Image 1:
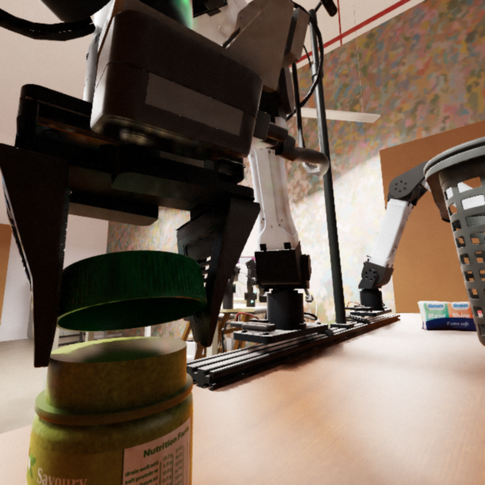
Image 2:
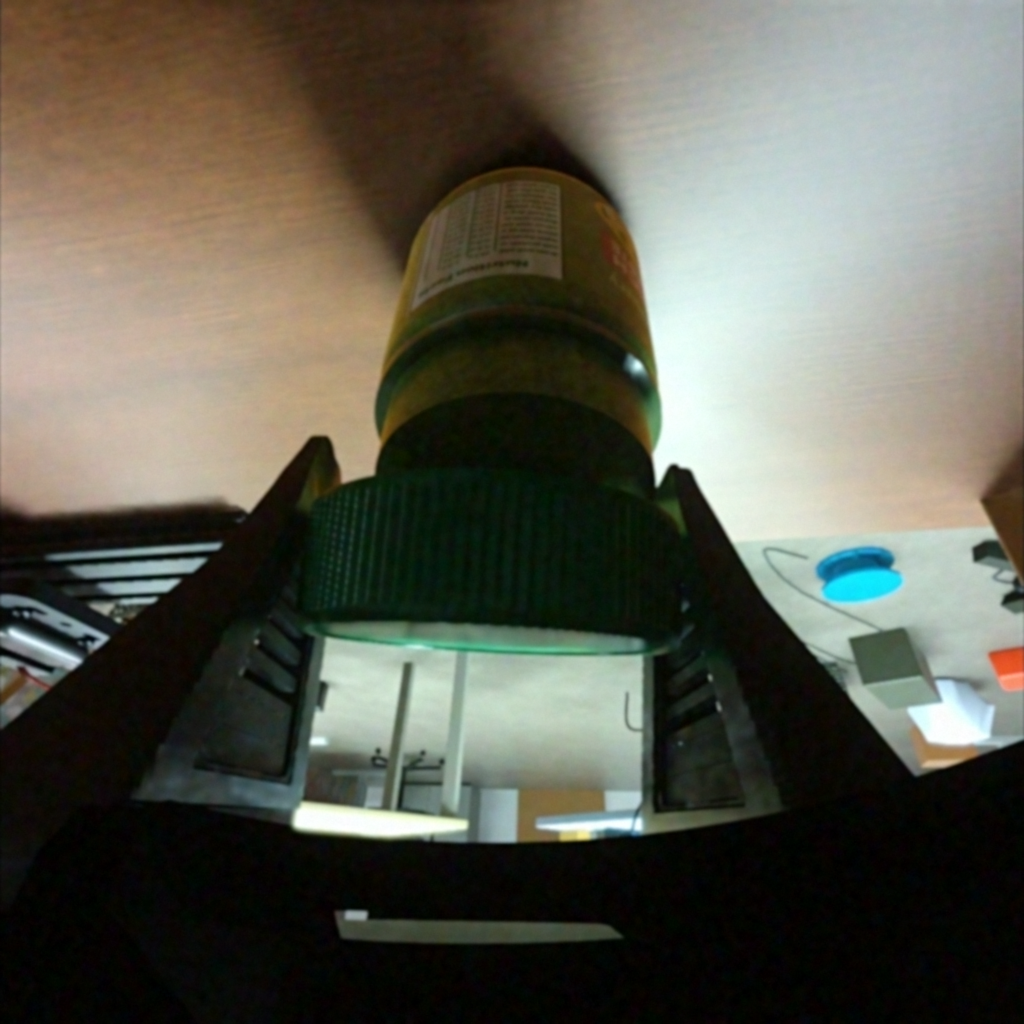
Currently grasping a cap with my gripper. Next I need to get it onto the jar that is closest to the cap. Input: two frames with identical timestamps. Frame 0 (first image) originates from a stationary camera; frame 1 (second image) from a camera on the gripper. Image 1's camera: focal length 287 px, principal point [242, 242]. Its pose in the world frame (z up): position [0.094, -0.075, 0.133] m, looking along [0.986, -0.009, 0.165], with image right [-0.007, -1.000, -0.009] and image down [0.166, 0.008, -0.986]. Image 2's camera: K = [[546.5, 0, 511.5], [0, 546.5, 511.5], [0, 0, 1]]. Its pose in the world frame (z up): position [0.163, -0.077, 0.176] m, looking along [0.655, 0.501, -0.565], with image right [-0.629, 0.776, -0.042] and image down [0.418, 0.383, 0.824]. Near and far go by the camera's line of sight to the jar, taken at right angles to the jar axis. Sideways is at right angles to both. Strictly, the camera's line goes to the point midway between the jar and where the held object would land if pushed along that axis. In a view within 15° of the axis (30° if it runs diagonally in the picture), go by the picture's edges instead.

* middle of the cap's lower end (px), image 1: [136, 316]
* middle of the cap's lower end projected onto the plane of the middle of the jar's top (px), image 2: [499, 475]
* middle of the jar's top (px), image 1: [123, 346]
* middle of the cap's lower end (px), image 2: [495, 534]
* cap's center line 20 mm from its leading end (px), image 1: [135, 276]
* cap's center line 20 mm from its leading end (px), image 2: [489, 642]
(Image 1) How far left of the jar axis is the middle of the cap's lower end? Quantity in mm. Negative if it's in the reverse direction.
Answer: -5.3
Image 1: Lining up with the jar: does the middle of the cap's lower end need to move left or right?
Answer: left
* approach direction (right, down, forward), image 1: [0.01, 0.99, -0.17]
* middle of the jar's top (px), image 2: [515, 496]
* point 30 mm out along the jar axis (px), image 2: [508, 628]
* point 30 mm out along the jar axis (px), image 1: [126, 283]
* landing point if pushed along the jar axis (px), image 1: [135, 347]
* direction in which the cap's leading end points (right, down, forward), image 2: [0.05, -0.95, 0.30]
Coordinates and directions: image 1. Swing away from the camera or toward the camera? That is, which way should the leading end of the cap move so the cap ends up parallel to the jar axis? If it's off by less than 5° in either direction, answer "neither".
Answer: away
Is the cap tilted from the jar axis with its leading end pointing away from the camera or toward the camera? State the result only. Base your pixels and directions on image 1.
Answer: toward
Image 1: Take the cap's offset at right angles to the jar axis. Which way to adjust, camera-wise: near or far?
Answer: Far.
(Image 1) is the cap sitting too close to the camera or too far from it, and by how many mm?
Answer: too close to the camera, 5.8 mm
